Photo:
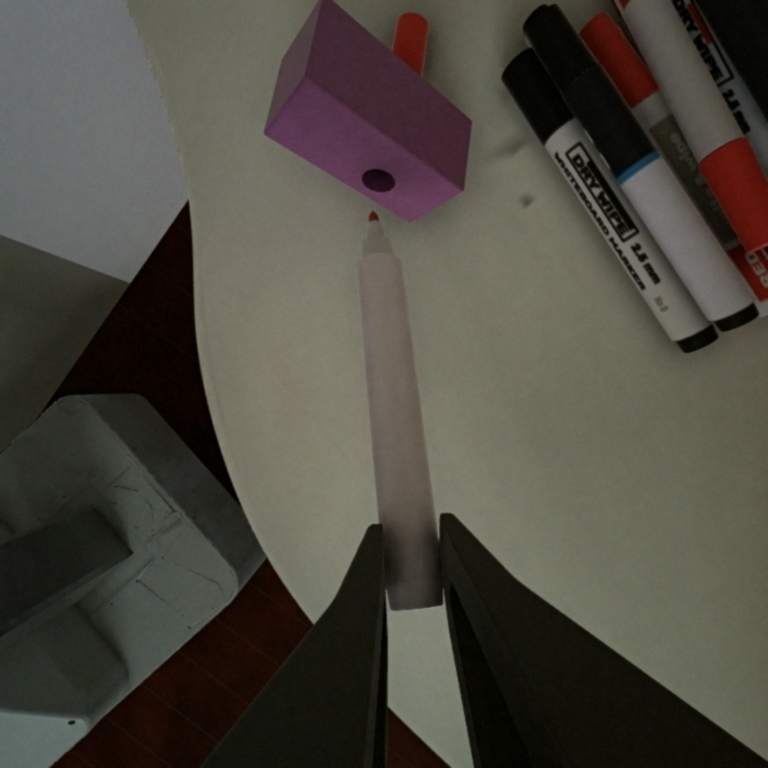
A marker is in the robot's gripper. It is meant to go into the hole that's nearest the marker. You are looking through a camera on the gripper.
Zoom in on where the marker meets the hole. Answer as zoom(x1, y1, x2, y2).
zoom(260, 130, 470, 340)
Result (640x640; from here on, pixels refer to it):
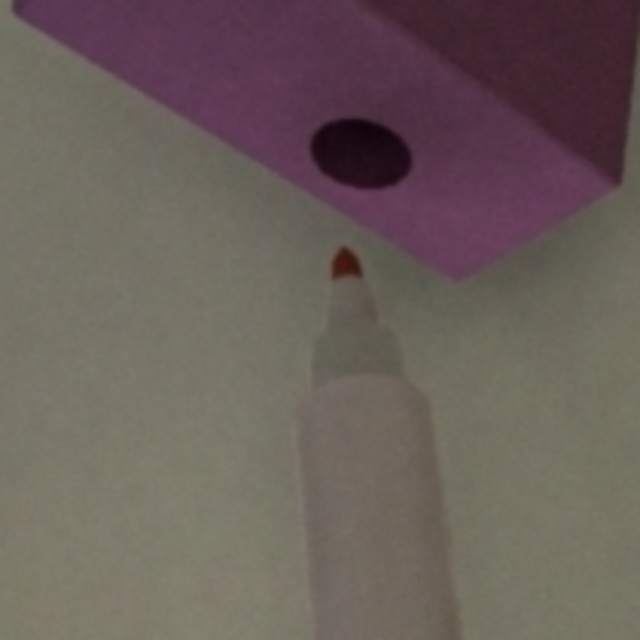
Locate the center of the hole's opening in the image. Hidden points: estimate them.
(361, 155)
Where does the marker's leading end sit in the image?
(344, 250)
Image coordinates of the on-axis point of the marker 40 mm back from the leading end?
(377, 551)
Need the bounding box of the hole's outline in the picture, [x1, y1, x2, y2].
[310, 118, 412, 189]
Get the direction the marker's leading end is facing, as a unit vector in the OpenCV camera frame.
[-0.09, -0.91, 0.39]
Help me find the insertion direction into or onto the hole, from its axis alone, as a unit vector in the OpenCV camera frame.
[0.14, -0.96, 0.23]
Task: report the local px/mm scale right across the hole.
8.7
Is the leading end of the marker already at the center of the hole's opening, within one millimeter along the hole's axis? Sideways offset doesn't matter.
No
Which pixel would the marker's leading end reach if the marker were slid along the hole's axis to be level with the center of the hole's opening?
(360, 151)
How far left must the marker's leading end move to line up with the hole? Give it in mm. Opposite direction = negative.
0
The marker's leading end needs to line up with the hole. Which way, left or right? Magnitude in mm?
0 mm
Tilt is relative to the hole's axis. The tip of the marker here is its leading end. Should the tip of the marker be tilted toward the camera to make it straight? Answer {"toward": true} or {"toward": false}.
{"toward": true}
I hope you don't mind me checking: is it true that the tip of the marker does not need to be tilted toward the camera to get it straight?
No
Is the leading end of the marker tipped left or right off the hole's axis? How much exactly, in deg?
Left, 12°
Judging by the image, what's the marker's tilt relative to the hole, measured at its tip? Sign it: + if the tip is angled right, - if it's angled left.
-12°
